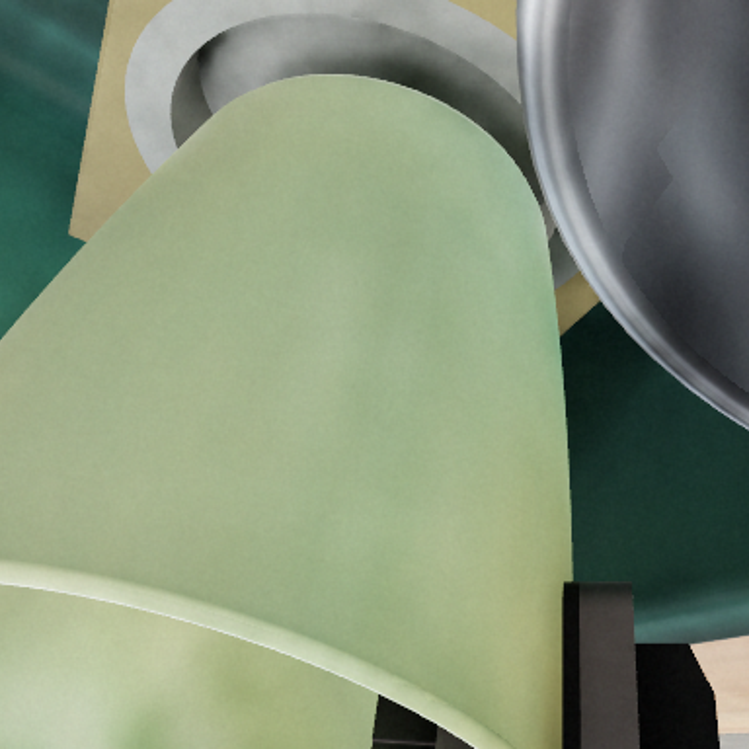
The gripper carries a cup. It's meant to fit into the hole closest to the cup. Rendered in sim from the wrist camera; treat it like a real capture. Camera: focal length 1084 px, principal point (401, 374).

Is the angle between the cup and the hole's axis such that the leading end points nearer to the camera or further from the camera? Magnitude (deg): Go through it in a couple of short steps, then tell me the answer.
If it were straight, the cup would be seen about 54° from end-on
It's seen about 45° from end-on
Its back end leans 54 - 45 = 9° nearer to the camera, so its leading end points further from the camera
So: Further, 9°
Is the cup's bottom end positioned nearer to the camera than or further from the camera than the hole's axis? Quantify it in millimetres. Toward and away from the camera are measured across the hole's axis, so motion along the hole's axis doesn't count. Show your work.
Leading end at (366, 220), hole at (362, 174)
Gap along the axis ≈ 5.5 mm
Pushed straight in, it lands at (376, 192)
Its miss has a component of 11.9 px further from the camera
Scale that way ≈ 4.22 px/mm
Offset = 11.9 / 4.22 = 2.8 mm
So: Further, 2.8 mm
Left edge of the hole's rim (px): (170, 106)
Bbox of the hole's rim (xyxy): [170, 13, 561, 294]
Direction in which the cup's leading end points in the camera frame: [0.21, -0.76, 0.61]
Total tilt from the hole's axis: 8°
